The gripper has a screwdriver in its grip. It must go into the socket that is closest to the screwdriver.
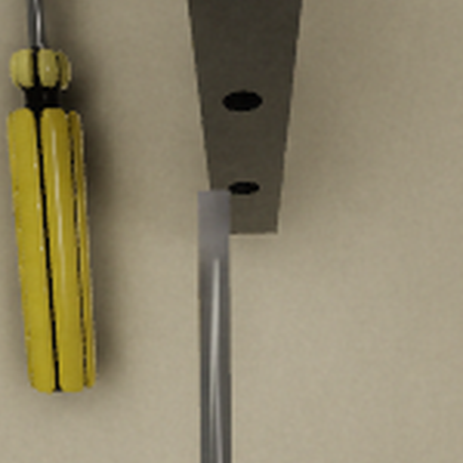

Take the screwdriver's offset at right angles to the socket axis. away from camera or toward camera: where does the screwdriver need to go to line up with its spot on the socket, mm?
away from camera, 5 mm
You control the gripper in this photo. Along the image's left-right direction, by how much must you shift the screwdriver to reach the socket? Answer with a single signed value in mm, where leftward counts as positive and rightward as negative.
-5 mm
